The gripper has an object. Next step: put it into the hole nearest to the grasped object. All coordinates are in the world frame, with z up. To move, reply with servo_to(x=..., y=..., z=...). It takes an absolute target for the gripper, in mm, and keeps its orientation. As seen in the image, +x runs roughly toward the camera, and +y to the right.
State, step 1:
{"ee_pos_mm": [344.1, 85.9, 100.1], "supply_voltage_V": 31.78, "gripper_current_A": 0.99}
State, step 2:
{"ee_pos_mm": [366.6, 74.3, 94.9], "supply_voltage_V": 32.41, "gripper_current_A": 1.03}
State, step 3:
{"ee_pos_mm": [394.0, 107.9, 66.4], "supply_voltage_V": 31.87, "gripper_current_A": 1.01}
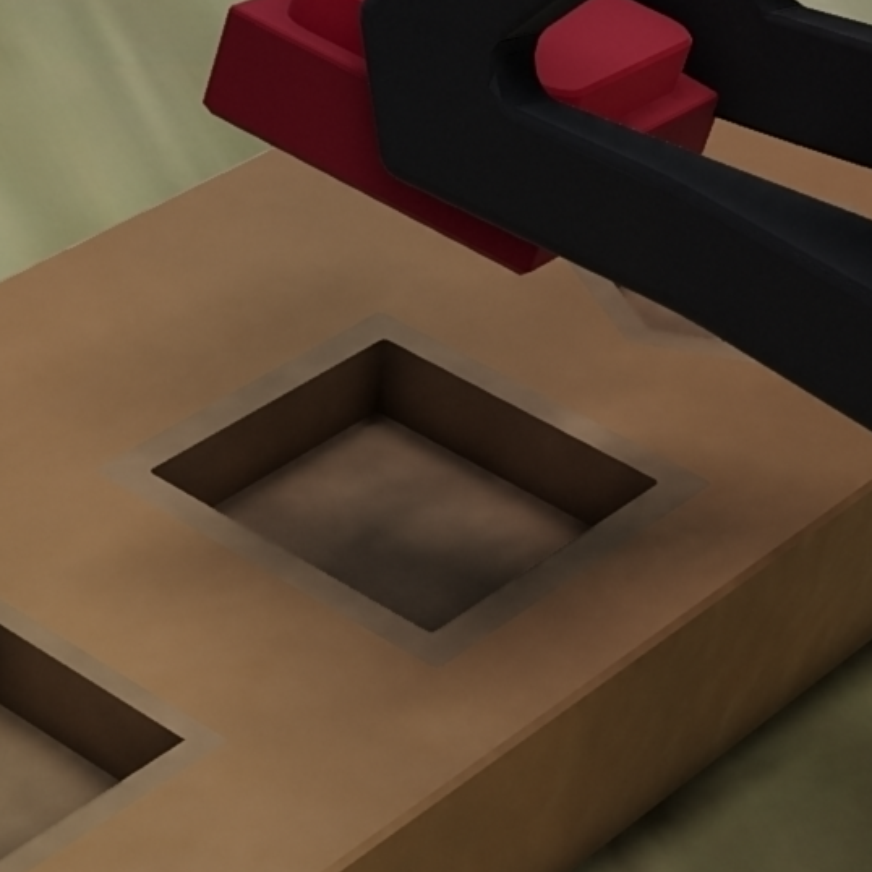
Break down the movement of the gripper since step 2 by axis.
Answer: [27.4, 33.6, -28.5]
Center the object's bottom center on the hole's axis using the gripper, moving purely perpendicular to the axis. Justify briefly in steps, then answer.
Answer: Now at [394.0, 107.9, 66.4]
Move by [-2.9, -0.9, 0.0]
x: 394.0 - 2.9 = 391.1
y: 107.9 - 0.9 = 107.0
z: 66.4 + 0.0 = 66.4
Answer: servo_to(x=391.1, y=107.0, z=66.4)
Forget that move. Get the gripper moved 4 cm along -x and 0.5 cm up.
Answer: servo_to(x=354.0, y=107.9, z=71.4)
